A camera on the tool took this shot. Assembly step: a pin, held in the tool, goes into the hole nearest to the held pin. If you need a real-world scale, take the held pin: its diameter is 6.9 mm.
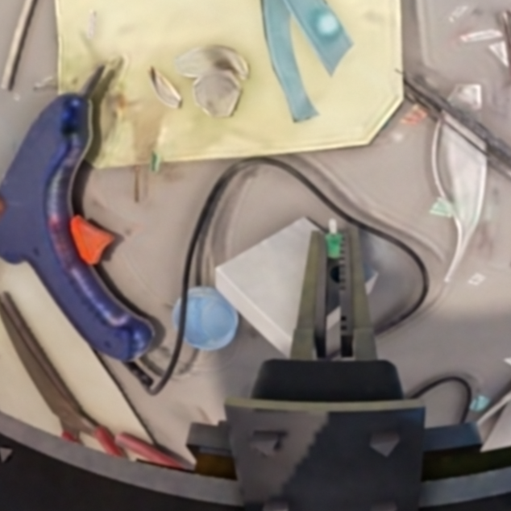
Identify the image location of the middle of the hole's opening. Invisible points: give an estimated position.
(342, 275)
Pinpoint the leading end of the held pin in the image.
(335, 253)
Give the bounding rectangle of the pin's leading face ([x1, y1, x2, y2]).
[326, 248, 343, 258]
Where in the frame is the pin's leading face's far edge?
(337, 248)
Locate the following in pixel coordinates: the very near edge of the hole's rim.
(339, 282)
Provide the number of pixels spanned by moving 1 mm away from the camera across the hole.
1.8
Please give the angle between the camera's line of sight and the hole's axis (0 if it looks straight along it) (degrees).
39.4
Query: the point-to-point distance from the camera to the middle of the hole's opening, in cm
18.1 cm
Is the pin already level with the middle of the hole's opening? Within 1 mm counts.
no
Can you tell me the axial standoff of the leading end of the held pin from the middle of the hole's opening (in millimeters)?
11
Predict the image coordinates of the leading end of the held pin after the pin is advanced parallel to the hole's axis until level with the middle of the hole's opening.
(330, 269)
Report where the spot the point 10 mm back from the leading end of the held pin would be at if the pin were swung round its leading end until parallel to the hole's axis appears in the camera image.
(339, 237)
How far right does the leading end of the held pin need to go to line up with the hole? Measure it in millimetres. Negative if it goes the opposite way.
+5
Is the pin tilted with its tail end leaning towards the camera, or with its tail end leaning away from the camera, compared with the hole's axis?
away
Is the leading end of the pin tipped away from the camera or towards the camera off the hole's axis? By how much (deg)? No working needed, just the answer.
7.0 degrees towards
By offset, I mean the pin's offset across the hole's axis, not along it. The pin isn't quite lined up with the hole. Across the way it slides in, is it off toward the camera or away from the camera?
away
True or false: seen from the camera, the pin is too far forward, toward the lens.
False
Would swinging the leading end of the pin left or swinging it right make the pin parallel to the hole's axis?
left
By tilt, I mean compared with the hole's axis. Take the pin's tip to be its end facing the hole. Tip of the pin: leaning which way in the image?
Right
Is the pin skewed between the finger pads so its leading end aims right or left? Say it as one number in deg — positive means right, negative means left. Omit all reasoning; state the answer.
+2.4
